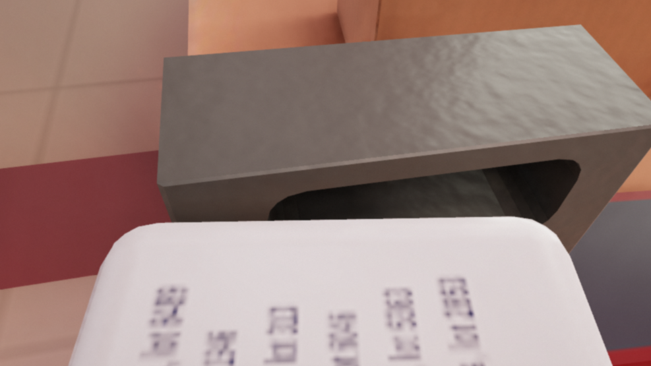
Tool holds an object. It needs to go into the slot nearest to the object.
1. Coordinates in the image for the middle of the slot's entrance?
(425, 215)

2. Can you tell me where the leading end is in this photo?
(336, 246)

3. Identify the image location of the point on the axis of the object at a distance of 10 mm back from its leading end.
(338, 303)

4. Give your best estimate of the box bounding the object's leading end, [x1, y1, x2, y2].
[131, 208, 537, 279]

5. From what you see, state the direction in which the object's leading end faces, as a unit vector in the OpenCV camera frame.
[-0.03, -0.77, 0.64]

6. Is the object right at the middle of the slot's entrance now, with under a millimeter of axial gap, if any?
No

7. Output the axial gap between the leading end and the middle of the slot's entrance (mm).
15.1

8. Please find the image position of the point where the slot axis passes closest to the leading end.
(448, 276)

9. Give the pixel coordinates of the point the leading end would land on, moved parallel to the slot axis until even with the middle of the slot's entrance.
(320, 178)

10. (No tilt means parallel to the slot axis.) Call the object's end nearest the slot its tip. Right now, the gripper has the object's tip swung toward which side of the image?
Right

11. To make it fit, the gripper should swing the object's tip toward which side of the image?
Left

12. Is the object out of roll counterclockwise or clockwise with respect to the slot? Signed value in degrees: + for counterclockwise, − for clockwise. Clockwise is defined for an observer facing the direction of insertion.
+2

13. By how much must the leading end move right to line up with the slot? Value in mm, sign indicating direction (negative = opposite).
+17.9

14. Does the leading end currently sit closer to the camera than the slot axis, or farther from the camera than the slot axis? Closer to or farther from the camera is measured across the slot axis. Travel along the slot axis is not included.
Closer

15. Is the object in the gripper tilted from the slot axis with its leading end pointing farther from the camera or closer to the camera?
Farther

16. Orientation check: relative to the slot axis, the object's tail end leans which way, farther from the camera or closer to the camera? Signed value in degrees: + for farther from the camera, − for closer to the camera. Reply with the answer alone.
-2

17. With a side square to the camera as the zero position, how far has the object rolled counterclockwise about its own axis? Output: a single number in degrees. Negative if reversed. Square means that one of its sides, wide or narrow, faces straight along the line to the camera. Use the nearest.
-1
